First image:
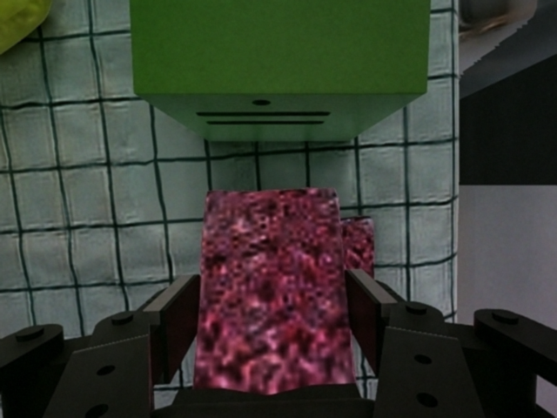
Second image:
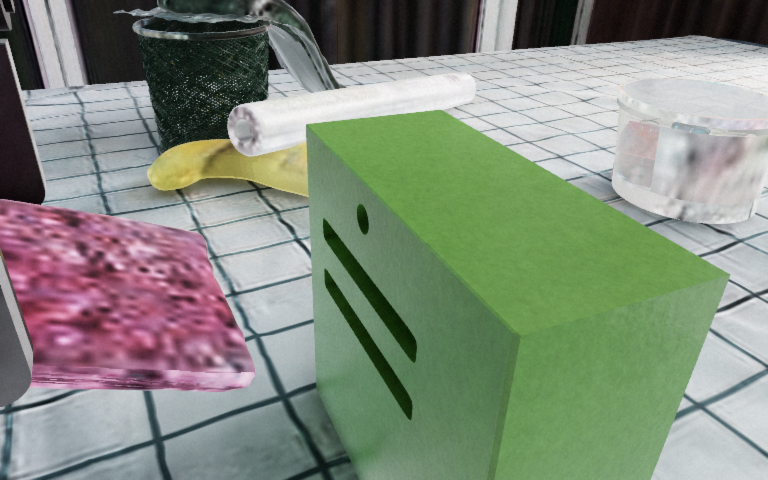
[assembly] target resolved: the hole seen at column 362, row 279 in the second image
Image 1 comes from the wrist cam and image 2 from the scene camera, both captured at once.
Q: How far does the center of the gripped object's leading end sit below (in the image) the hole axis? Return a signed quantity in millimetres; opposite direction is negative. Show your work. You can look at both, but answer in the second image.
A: Leading end at [225, 297], hole at [362, 279]
Gap along the axis ≈ 35.7 mm
Pushed straight in, it lands at [367, 267]
Its miss has a component of 10.8 px up in the image
Scale that way ≈ 3.85 px/mm
Offset = 10.8 / 3.85 = 2.8 mm
Answer: -2.8

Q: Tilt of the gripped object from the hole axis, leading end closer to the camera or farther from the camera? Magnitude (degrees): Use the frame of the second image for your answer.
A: Farther, 14°

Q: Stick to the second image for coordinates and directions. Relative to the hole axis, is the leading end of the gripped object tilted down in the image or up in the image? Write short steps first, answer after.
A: Leading end at [225, 297]
30 mm back along its center line: [81, 281]
If it were straight, that would be at [81, 328]
The difference has a component of 44.2 px up in the image
At about 4.81 px/mm, that's 44.2 / 4.81 = 9.2 mm
Its back end leans asin(9.2 / 30) = 18° that way, so its leading end points down in the image
Answer: Down

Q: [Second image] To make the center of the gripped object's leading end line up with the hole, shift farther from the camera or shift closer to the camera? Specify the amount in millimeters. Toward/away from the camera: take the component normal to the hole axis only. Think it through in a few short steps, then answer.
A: The second image: leading end at [225, 297], hole at [362, 279]
The first image: leading end at [270, 189], hole at [263, 114]
Let g be the gap along the axis, d the offset away from the second image's camera, and s the offset downward in the second image
s ≈ -2.8 mm
In the second image it looks 31.9 mm out along the axis: 0.95 g + 0.32 d = 31.9
In the first image it looks 3.1 mm across the axis (right is positive): -0.79 d + 0.61 s = 3.1
Solving: g = 35.6 mm, d = -6.1 mm
Answer: Farther, 6.1 mm
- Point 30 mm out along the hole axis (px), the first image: [264, 177]
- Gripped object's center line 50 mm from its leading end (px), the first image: [272, 302]
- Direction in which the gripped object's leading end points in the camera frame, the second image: [0.82, 0.16, 0.54]
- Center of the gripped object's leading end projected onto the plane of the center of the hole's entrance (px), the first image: [270, 110]

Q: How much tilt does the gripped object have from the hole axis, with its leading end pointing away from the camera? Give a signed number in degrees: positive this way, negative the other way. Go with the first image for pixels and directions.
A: 23

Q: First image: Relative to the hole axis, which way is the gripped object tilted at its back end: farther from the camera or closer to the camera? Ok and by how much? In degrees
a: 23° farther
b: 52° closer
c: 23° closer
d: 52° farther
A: c

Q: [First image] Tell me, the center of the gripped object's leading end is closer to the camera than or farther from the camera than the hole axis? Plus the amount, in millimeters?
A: Closer, 5.9 mm

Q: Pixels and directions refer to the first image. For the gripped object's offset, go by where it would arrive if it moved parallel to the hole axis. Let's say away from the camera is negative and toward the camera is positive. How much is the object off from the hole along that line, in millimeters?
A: +5.9 mm
